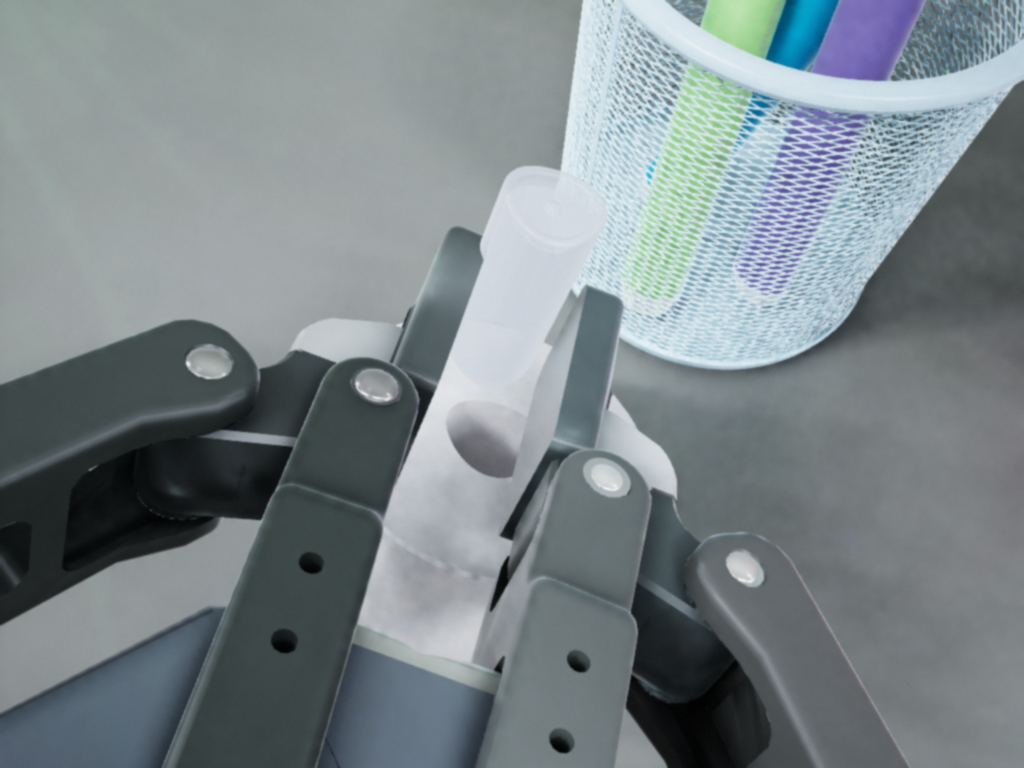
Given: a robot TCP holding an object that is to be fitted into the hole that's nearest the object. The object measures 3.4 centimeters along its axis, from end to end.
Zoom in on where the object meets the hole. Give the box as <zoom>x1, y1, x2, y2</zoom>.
<zoom>130, 150, 680, 700</zoom>
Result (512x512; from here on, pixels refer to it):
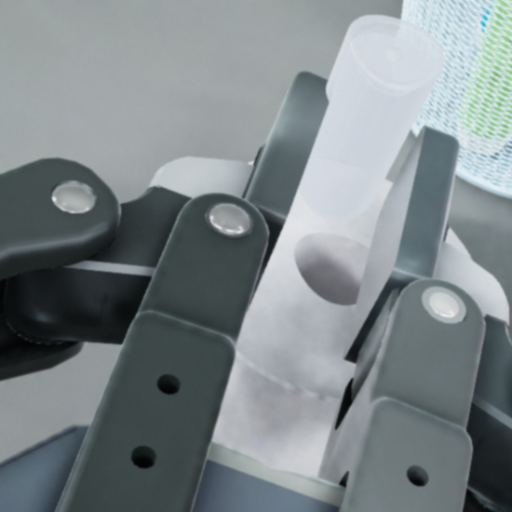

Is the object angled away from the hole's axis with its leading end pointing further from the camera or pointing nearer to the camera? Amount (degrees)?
9 deg further

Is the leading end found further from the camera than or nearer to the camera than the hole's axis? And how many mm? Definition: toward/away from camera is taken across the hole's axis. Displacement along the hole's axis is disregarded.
1.9 mm further

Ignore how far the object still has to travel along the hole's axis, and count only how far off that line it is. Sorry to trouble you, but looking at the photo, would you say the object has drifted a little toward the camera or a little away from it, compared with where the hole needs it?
away

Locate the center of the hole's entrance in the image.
[339, 267]

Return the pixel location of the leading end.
[334, 185]

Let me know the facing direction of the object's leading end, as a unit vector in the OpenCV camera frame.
[-0.29, 0.57, 0.77]

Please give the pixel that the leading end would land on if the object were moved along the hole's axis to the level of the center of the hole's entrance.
[308, 245]
